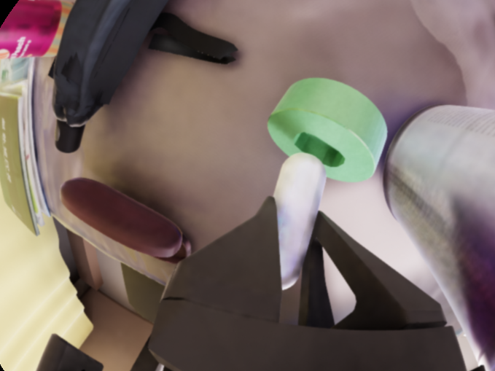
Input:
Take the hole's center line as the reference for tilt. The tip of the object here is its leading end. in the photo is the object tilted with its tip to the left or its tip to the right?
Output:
left

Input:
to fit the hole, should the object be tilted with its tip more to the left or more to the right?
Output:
right

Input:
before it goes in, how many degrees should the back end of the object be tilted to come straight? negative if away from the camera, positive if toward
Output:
+6°

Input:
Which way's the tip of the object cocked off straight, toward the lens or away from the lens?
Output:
Toward

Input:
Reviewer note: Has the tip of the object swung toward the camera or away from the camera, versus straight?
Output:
The tip has swung 6° toward the camera.

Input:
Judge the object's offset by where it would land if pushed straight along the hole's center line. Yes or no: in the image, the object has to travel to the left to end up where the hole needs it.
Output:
No

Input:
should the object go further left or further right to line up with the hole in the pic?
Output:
further right
